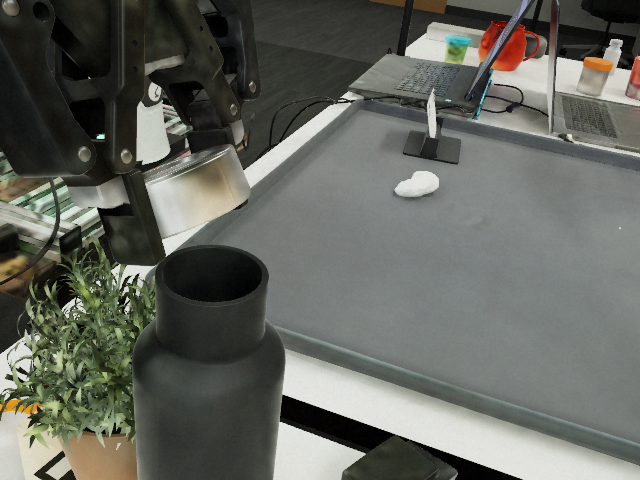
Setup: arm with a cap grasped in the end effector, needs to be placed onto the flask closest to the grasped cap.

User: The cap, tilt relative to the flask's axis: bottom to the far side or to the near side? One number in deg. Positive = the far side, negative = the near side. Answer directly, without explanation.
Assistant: -17
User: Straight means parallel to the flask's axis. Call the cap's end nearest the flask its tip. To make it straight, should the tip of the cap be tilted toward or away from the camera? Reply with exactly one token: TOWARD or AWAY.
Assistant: AWAY
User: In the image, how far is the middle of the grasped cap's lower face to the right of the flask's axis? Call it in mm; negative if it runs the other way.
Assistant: -10.2
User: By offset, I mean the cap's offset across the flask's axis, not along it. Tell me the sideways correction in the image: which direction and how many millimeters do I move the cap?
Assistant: Right, 10.2 mm
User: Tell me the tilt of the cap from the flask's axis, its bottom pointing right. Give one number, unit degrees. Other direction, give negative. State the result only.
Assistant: +24
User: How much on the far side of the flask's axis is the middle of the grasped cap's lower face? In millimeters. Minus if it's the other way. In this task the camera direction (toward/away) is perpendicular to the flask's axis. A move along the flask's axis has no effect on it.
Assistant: +8.2
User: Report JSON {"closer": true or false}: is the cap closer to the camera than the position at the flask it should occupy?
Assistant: {"closer": false}
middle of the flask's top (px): (212, 272)
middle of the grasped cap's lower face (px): (189, 217)
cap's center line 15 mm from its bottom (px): (175, 184)
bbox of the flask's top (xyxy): [155, 244, 268, 305]
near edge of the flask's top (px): (213, 306)
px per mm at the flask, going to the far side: 1.3
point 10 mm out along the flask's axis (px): (213, 253)
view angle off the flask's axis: 57°
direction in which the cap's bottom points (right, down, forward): [0.34, 0.90, 0.27]
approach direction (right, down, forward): [-0.11, 0.86, 0.49]
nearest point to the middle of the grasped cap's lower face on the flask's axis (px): (214, 226)
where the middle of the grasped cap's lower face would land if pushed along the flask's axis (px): (189, 262)
